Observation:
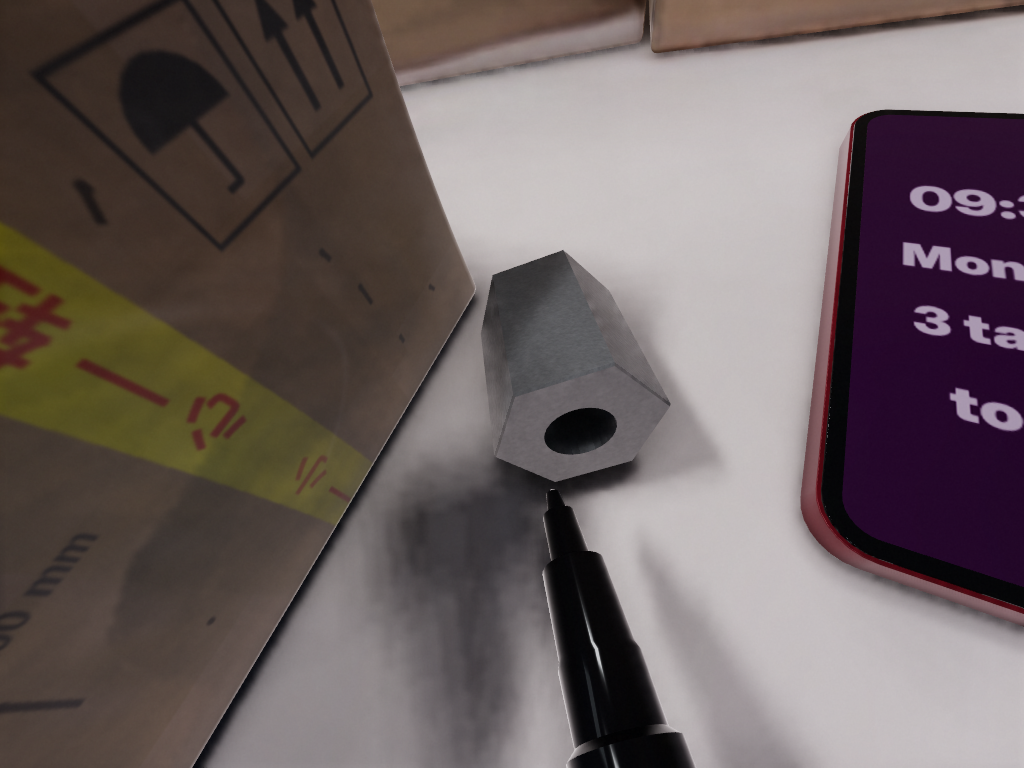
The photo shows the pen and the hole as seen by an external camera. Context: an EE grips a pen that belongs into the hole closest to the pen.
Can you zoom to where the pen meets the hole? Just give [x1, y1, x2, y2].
[360, 368, 760, 768]
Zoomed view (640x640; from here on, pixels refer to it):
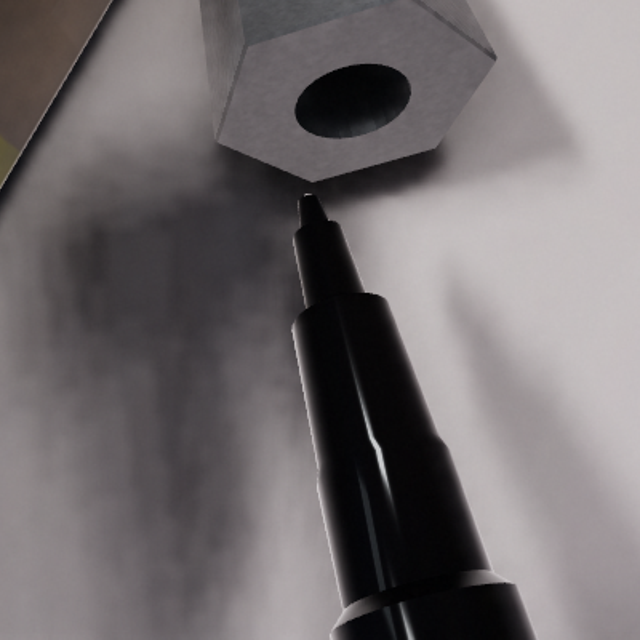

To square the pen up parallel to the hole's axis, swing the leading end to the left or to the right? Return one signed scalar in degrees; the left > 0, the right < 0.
-3.3

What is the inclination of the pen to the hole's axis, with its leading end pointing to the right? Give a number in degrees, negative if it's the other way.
-3.3

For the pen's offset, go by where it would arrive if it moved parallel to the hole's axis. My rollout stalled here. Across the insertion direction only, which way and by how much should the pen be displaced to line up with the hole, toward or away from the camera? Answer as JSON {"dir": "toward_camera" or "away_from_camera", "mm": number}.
{"dir": "toward_camera", "mm": 1.2}

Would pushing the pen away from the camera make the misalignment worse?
Yes

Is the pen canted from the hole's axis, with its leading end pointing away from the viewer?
yes

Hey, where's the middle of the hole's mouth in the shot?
[352, 103]

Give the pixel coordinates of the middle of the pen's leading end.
[306, 193]

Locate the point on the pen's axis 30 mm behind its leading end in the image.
[392, 498]

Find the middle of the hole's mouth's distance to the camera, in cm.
8.3 cm

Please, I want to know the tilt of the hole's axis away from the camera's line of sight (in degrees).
54.0°

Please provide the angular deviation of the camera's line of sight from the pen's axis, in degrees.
55.9°

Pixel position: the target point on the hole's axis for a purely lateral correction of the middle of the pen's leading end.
[374, 172]

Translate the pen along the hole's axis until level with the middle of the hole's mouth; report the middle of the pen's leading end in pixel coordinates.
[291, 124]
